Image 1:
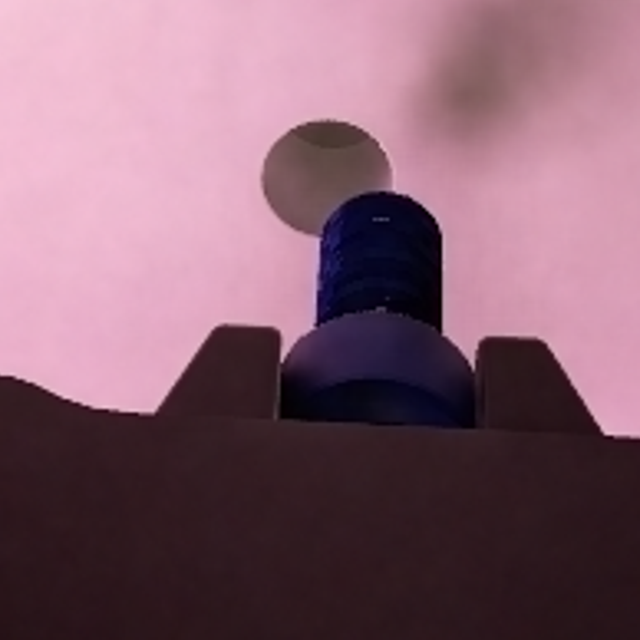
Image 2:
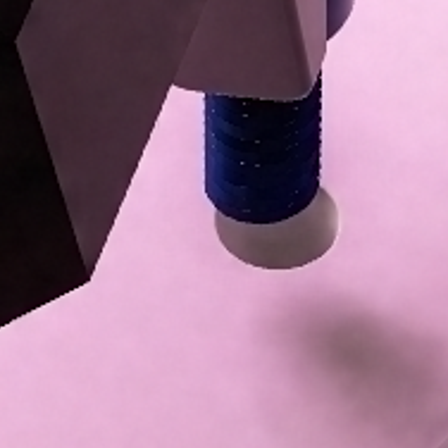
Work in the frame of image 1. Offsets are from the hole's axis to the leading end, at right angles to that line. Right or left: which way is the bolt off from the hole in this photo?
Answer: It's off to the right.
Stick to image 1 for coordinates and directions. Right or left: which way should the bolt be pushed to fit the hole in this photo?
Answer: It should be pushed to the left.
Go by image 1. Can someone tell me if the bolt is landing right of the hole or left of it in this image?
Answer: It's landing right of it.
